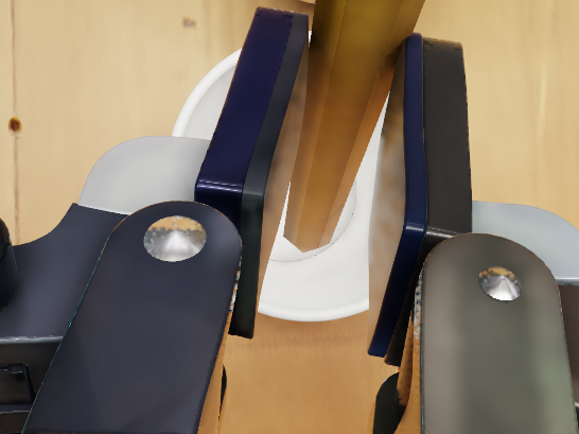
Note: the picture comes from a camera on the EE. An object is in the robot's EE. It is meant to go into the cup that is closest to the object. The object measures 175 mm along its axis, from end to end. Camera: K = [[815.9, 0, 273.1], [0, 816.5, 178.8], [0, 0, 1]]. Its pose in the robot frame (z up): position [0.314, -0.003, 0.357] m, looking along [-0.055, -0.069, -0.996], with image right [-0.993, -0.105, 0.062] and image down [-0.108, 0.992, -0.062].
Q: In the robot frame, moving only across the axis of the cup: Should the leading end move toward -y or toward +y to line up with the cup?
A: -y
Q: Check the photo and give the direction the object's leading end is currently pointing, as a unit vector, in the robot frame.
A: [-0.06, 0.23, -0.97]
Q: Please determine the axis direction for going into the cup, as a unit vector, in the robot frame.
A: [0.00, 0.00, -1.00]
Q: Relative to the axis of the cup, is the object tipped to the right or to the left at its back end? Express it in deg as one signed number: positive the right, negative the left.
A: -2.3
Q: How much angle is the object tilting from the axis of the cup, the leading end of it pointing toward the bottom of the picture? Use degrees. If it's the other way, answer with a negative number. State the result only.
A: 13.5
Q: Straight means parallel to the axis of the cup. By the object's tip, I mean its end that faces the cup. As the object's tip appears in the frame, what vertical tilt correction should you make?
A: Tip tilted up
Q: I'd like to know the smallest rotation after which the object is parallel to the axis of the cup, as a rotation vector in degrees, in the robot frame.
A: [-13, -4, 0]
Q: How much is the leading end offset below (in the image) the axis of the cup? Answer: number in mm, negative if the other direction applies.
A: 23
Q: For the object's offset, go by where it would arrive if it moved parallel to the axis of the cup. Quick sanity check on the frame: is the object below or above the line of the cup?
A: Below
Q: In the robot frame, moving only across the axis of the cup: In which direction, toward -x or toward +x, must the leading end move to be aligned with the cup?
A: -x
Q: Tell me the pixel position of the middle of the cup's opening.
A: (312, 175)
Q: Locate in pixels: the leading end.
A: (303, 252)
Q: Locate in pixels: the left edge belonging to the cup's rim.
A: (174, 175)
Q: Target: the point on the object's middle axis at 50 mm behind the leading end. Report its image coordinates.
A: (315, 204)
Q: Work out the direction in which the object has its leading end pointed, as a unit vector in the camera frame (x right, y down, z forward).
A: [-0.02, 0.29, 0.96]
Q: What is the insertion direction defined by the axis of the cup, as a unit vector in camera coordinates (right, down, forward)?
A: [-0.06, 0.06, 1.00]
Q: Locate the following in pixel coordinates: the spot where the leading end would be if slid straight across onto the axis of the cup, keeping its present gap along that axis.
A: (320, 170)
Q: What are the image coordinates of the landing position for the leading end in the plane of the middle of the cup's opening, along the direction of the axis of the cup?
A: (296, 250)
